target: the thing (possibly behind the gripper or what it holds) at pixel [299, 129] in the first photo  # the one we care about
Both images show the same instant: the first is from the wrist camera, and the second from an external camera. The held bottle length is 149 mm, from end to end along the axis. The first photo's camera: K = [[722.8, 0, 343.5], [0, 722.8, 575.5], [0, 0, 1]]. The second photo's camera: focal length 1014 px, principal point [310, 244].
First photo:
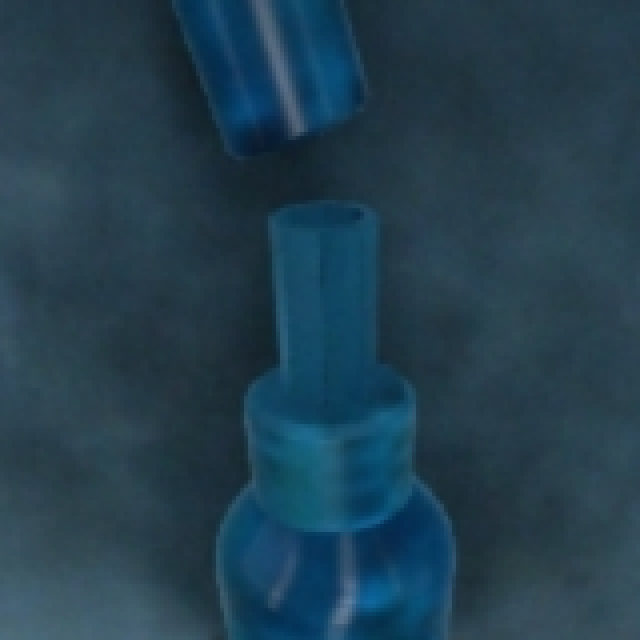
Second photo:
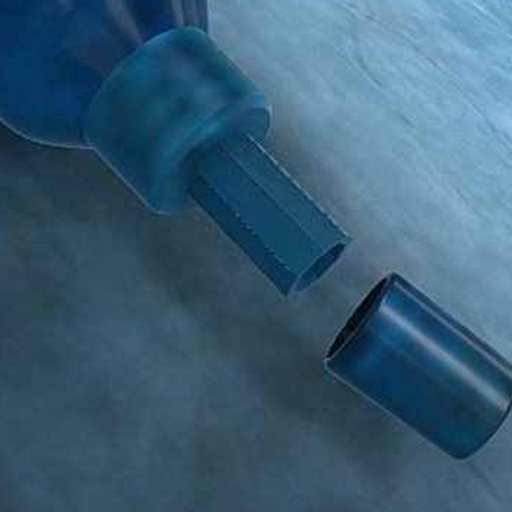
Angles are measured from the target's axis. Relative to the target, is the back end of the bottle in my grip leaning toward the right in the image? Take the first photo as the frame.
No
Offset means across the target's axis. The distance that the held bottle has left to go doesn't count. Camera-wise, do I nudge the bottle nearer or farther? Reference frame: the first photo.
farther
